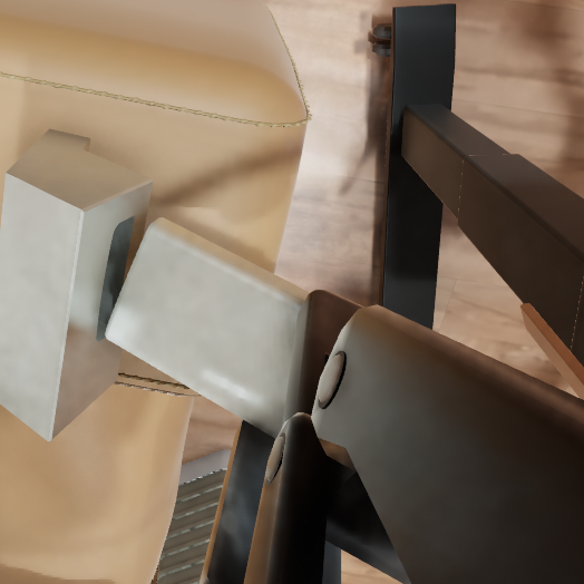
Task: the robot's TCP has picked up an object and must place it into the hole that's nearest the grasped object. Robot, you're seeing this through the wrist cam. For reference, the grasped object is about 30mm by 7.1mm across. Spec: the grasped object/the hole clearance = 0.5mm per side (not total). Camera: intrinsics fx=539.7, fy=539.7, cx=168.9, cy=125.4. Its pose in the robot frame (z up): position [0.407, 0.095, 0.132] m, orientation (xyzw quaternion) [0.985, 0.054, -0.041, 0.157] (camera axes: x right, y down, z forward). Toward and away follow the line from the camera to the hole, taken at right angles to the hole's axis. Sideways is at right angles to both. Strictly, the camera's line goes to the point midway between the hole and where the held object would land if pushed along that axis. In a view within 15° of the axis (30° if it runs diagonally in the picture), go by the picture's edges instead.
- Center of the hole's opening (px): (113, 281)
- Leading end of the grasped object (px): (128, 277)
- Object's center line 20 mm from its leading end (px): (209, 321)
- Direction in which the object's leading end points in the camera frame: [-0.88, -0.41, 0.24]
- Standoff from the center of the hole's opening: 3.0 mm
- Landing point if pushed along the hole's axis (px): (118, 271)
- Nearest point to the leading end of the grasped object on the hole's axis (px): (124, 287)
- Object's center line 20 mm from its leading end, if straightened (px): (206, 319)
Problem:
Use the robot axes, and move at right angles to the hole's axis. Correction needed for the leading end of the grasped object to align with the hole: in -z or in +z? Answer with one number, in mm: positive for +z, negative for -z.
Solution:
1.1
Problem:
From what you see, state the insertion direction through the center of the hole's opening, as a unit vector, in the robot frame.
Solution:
[-0.89, 0.06, -0.45]
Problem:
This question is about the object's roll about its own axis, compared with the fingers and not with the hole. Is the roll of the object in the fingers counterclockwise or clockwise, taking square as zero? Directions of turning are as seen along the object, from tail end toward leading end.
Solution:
Clockwise
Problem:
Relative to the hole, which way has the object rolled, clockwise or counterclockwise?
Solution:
Clockwise
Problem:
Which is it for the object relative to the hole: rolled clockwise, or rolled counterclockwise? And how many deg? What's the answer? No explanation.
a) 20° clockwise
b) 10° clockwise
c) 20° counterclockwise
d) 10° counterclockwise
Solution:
b
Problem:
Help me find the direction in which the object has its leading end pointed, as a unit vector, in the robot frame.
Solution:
[-0.94, 0.23, -0.27]
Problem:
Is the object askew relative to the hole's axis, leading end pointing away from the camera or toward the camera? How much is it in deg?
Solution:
15° toward
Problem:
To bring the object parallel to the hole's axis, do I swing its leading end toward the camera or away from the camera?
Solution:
Away
